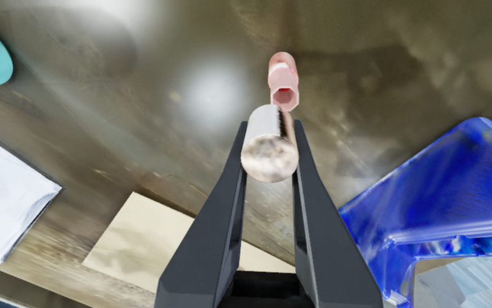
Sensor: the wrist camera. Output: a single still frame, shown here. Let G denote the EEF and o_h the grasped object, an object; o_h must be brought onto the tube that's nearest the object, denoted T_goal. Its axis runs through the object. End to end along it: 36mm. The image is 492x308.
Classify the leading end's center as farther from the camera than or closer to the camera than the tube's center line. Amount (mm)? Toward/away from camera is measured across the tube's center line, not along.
1 mm farther
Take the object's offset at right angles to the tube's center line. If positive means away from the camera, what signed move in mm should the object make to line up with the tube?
-1 mm
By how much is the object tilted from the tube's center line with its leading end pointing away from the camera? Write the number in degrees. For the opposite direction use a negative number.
6
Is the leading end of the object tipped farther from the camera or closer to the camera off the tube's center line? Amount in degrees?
6 deg farther
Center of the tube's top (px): (284,99)
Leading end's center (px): (270,124)
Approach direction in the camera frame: [0.05, -0.48, 0.87]
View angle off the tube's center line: 26 deg
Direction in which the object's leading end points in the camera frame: [0.04, -0.39, 0.92]
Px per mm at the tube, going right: 1.5
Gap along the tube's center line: 30 mm
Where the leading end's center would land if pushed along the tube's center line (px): (271,101)
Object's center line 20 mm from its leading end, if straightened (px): (269,145)
